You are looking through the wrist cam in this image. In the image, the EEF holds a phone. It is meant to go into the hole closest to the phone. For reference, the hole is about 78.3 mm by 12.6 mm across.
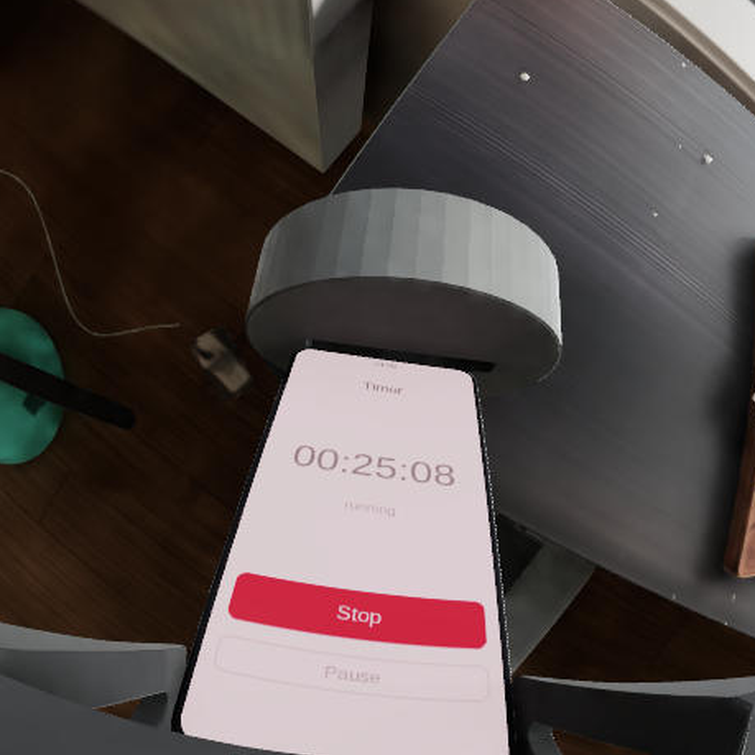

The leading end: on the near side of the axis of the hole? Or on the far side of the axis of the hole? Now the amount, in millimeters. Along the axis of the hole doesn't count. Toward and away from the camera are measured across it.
Far side, 2 mm
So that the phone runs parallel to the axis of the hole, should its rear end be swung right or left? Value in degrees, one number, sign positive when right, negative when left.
-1
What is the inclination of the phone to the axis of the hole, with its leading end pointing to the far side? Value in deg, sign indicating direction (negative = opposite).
35
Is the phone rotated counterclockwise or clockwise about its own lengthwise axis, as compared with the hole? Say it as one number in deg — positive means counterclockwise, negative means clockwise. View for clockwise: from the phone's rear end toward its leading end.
1
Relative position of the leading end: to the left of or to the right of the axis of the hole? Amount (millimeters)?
Left, 7 mm
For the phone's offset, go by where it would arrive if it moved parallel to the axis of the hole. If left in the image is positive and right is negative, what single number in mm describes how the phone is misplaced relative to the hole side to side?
+7 mm
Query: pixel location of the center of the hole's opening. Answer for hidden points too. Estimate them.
(401,357)
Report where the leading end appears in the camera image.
(384,365)
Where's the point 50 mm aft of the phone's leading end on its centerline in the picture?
(375,449)
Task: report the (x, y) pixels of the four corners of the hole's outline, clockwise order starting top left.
(306,338), (498,363), (489,373), (307,350)
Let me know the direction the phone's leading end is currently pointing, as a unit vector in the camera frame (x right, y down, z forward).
[0.04, -0.45, 0.89]
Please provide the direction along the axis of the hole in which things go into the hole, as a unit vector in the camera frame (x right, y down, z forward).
[0.09, -0.88, 0.46]
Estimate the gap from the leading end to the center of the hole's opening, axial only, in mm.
4 mm
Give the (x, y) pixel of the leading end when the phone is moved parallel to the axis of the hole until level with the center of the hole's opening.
(385,357)
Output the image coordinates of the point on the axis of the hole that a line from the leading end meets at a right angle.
(400,365)
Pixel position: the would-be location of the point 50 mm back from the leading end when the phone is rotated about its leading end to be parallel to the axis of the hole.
(371,486)
